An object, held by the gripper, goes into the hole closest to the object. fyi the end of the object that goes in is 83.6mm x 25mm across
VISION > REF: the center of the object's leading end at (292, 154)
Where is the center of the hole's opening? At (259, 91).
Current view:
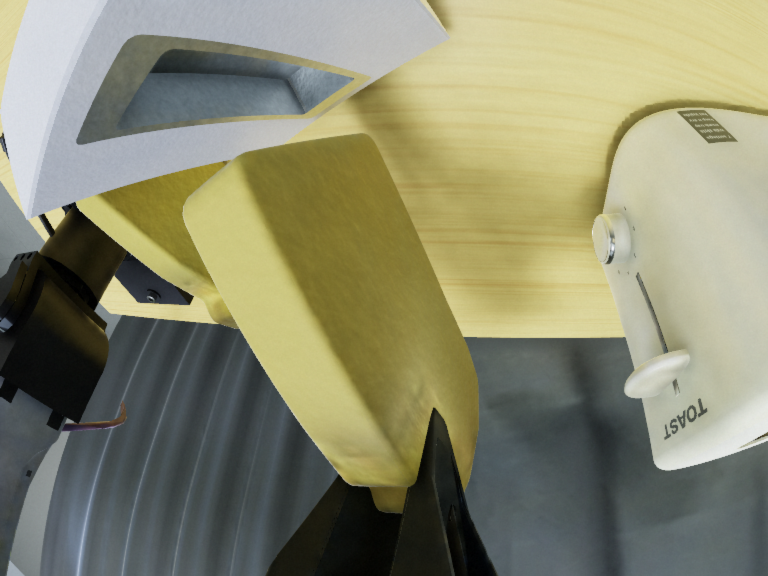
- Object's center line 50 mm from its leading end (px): (359, 289)
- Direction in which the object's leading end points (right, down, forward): [-0.43, -0.86, -0.28]
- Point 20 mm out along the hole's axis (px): (287, 145)
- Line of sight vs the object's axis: 80°
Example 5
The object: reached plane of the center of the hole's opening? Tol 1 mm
No
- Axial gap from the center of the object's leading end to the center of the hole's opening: 20.6 mm
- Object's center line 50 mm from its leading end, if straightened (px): (363, 289)
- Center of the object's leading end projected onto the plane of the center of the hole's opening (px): (265, 103)
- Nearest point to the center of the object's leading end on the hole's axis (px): (288, 147)
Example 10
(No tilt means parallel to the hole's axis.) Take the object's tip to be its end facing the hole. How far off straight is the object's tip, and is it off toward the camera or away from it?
3°, toward the camera
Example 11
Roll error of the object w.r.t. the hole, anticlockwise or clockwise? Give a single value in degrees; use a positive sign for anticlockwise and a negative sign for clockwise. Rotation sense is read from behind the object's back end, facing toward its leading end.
-1
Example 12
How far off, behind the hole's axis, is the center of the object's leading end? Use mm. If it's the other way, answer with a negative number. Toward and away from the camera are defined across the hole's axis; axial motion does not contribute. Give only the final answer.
11.4
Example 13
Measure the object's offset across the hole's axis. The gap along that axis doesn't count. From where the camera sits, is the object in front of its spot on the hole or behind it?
behind
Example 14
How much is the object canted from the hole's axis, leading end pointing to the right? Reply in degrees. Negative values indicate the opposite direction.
1
